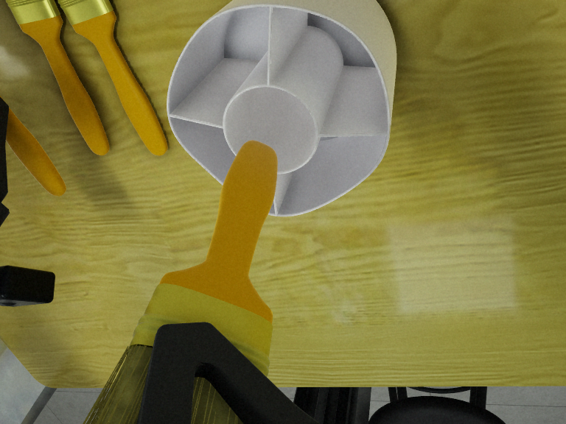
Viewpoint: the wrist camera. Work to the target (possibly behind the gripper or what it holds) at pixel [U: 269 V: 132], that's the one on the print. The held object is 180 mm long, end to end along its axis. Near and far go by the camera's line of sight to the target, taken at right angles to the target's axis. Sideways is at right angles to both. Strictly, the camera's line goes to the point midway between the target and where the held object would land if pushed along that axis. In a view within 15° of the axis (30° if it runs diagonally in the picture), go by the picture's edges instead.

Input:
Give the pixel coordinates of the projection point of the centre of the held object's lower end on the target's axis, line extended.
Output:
[261, 147]

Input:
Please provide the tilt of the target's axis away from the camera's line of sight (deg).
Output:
30.0°

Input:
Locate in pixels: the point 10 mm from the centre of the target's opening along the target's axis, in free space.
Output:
[265, 141]

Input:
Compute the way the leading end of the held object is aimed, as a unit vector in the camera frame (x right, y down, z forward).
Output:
[0.08, -0.53, 0.84]

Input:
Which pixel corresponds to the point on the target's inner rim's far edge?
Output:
[251, 166]

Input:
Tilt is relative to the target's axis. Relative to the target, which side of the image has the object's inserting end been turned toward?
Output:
Left

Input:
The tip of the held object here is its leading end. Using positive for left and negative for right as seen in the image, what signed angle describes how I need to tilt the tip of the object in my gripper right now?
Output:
-5.2°

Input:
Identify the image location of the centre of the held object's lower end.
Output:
[261, 146]

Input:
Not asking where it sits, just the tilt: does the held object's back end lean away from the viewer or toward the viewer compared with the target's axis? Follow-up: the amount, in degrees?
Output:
toward, 6.6°

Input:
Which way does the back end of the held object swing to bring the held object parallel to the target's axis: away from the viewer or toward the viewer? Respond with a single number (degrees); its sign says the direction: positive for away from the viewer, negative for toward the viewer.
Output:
+6.6
